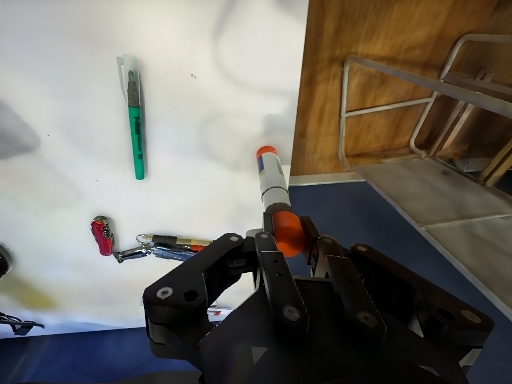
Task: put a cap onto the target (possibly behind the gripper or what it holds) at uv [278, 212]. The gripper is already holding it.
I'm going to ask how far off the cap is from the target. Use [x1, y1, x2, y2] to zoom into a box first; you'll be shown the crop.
[220, 190, 320, 290]
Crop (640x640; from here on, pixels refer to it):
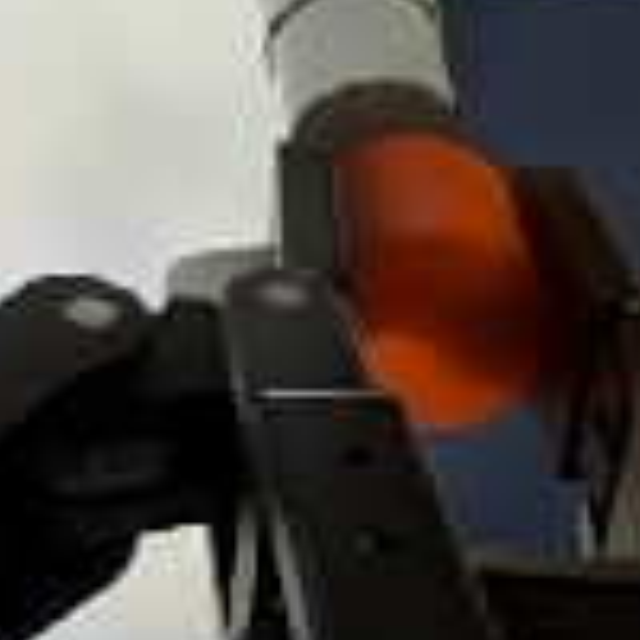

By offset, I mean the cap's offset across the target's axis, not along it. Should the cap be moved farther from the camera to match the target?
No

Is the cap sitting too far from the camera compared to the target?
Yes

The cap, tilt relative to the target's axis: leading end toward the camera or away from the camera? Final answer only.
Away

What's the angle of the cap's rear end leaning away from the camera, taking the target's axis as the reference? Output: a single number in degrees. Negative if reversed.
-22

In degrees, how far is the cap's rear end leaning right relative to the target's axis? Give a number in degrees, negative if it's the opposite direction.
0

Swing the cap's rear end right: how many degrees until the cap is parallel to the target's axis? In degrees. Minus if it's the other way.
0
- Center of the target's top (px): (373, 140)
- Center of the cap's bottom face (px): (409, 228)
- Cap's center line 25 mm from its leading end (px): (432, 335)
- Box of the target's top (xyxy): [286, 78, 460, 198]
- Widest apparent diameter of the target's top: 174 px
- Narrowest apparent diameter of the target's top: 116 px
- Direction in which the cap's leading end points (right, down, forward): [0.02, -0.33, 0.94]
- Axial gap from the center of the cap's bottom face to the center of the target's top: 11.1 mm
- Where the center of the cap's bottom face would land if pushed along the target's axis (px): (395, 166)
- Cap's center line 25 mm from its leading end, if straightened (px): (444, 392)
